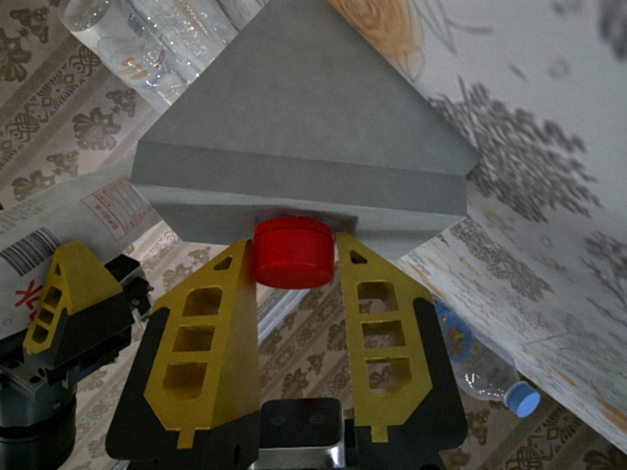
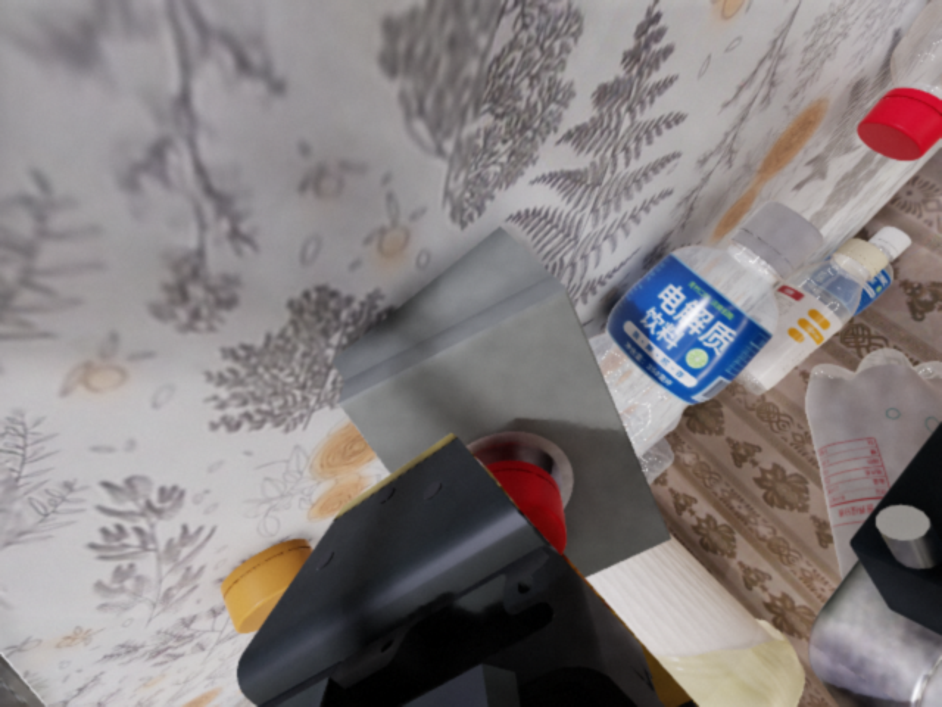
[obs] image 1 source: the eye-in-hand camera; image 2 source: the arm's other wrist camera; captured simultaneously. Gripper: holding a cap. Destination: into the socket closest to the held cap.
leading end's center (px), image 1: (293, 234)
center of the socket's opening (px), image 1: (298, 227)
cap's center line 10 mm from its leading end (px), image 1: (292, 260)
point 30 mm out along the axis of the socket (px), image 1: (291, 310)
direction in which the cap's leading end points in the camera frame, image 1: [0.00, -0.91, 0.42]
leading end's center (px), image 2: (511, 498)
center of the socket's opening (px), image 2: (506, 490)
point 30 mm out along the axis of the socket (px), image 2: (528, 568)
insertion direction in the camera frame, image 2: [-0.12, -0.40, 0.91]
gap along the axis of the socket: 2.8 mm
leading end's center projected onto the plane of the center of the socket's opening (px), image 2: (509, 492)
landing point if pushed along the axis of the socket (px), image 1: (294, 227)
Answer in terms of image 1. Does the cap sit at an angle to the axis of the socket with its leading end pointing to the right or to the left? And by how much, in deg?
3° left
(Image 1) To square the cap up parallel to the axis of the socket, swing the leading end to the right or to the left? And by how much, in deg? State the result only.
3° right
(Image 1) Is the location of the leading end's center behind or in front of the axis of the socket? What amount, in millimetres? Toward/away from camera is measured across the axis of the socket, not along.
0.4 mm behind
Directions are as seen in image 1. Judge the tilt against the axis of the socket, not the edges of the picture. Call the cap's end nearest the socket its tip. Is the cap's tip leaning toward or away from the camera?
It's leaning away from the camera.
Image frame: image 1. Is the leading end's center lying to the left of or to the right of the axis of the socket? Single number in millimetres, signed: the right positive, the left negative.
-1.5
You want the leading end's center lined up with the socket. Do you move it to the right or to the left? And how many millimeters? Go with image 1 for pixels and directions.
1.5 mm right
